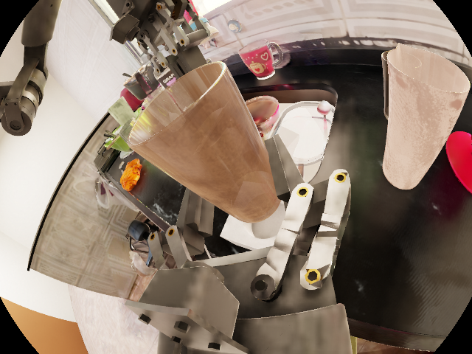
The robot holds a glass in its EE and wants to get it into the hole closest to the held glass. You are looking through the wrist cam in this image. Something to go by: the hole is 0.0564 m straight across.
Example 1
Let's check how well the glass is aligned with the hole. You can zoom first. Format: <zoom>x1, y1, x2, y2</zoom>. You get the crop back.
<zoom>90, 80, 350, 340</zoom>
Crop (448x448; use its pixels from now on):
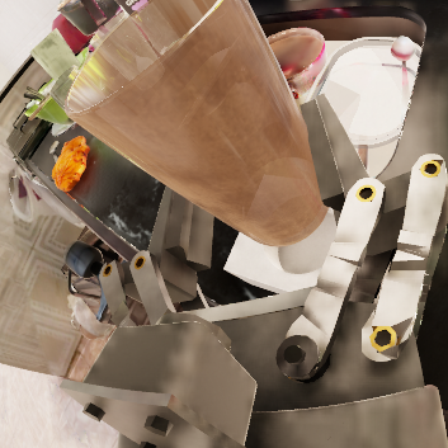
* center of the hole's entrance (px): (302, 232)
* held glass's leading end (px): (285, 202)
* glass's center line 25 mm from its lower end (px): (264, 178)
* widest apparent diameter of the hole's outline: 86 px
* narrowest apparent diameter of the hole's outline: 74 px
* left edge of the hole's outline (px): (262, 240)
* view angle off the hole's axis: 29.3°
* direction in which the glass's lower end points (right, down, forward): [0.46, 0.53, 0.72]
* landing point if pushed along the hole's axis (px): (310, 234)
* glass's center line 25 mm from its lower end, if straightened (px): (265, 177)
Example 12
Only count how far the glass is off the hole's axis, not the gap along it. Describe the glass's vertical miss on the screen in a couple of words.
Too far down
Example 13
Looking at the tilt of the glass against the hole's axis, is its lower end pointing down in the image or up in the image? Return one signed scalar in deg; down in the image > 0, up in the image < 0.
-0.5
